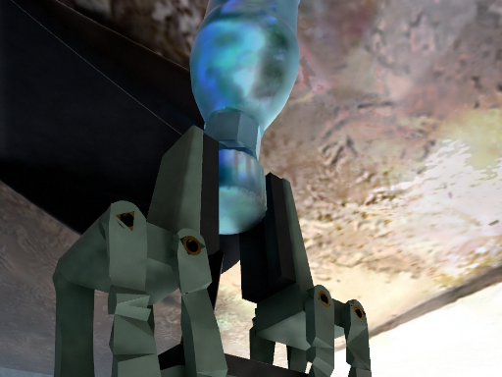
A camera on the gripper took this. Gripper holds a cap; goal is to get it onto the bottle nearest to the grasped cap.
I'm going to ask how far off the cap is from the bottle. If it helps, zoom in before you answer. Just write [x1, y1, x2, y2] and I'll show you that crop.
[130, 70, 300, 240]
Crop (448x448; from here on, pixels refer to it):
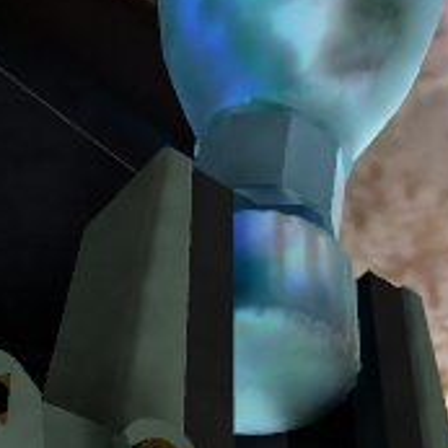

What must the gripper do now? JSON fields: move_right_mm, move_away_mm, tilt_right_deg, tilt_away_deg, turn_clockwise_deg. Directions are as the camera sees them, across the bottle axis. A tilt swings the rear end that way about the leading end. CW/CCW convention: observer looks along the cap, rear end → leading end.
{"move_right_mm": -0.2, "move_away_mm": 4.3, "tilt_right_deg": -7, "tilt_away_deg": 6, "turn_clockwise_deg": 0}
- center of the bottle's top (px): (261, 233)
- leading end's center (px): (254, 279)
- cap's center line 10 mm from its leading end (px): (254, 328)
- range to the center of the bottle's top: 18.3 cm
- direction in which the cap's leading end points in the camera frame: [-0.04, -0.76, 0.64]
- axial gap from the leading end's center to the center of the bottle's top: 13 mm
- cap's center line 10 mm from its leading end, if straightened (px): (246, 331)
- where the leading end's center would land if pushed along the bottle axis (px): (265, 217)
